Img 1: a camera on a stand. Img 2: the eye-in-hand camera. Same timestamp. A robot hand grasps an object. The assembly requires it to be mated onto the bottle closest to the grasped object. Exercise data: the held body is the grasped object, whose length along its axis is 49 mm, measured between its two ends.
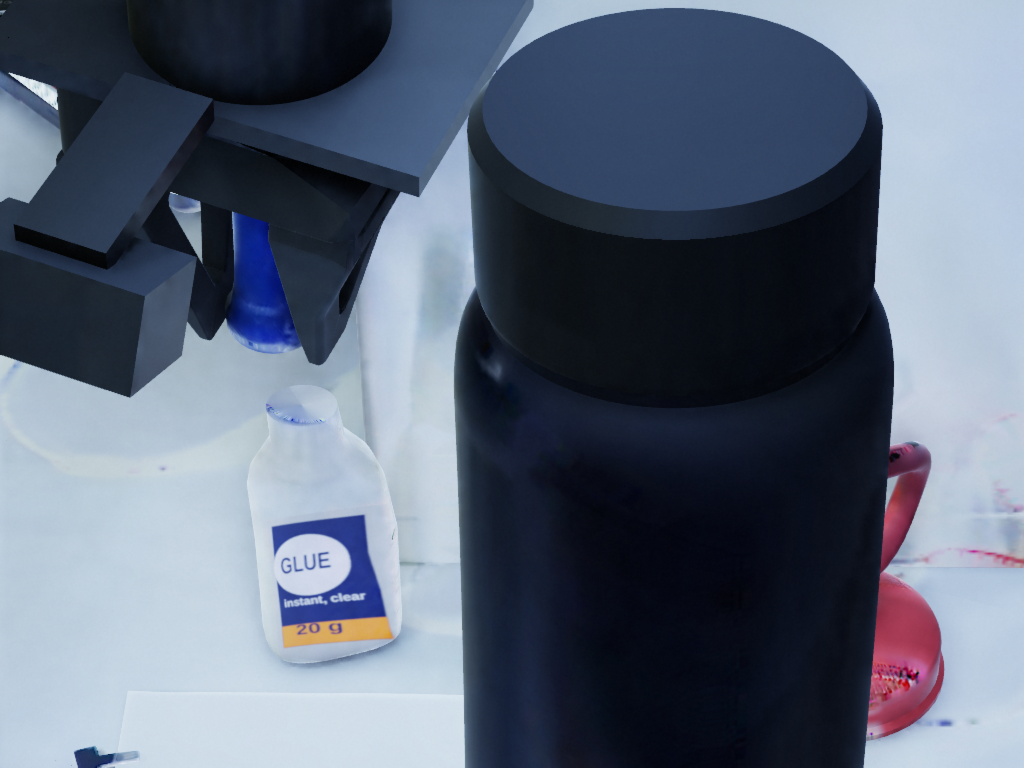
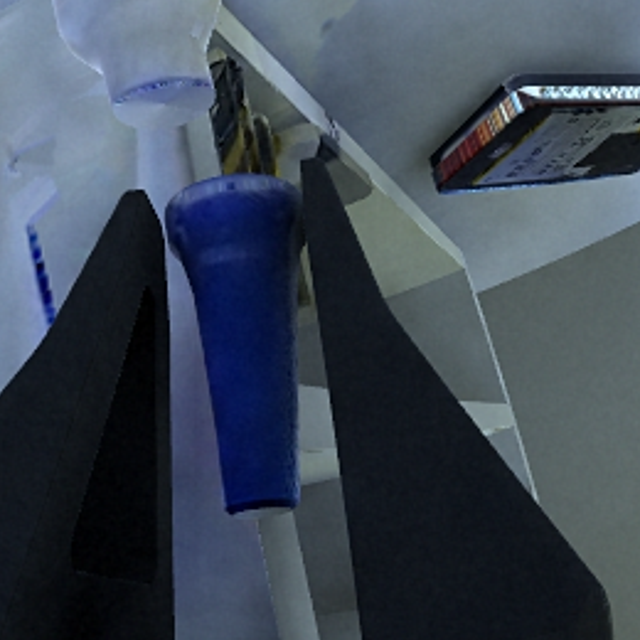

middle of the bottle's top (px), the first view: x=301, y=405
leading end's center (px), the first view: x=273, y=322
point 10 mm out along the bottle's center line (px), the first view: x=299, y=372
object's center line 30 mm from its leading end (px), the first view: x=261, y=234
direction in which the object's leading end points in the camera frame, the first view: [0.03, 0.67, 0.74]
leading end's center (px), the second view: x=235, y=210
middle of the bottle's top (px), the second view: x=163, y=104
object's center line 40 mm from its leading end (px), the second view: x=261, y=450
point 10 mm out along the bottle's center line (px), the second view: x=171, y=155
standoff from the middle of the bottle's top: 20.2 mm
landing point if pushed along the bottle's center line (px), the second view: x=214, y=106
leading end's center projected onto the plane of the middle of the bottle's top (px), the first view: x=278, y=388

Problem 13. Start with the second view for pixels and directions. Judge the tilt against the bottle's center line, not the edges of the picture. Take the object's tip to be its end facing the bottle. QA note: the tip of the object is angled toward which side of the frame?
Right

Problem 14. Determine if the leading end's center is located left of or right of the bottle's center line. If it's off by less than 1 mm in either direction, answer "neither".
right

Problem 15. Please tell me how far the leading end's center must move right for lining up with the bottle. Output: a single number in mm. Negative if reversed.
-8.6

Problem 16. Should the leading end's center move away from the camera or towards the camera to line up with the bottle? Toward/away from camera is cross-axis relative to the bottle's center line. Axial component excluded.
towards

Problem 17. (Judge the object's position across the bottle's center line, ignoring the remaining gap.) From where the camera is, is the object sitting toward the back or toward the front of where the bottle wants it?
back

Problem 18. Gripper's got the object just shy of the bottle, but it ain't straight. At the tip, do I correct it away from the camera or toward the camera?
Toward

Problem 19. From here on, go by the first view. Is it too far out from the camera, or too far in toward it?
Too far out from the camera, 7.5 mm.

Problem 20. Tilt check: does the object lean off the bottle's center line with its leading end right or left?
right

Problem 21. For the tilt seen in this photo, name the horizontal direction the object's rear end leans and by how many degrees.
Left, 2°
